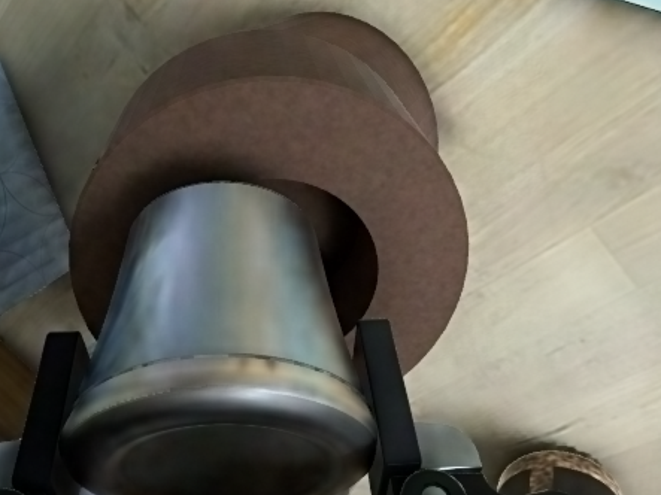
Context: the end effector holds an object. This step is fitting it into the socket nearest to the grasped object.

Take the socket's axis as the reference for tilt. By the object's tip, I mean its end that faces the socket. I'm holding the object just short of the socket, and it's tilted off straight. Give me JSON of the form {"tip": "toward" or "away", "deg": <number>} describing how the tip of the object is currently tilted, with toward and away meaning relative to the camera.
{"tip": "toward", "deg": 21}
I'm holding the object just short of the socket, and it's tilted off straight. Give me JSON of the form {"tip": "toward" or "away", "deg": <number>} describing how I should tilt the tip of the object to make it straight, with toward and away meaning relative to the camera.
{"tip": "away", "deg": 21}
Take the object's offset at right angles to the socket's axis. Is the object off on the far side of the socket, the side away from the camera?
No
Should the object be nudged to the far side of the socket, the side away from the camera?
Yes
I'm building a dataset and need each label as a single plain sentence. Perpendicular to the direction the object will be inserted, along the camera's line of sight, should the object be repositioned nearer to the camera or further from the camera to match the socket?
It should be repositioned further from the camera.
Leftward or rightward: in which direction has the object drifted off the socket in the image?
Leftward
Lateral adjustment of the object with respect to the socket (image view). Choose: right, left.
Right
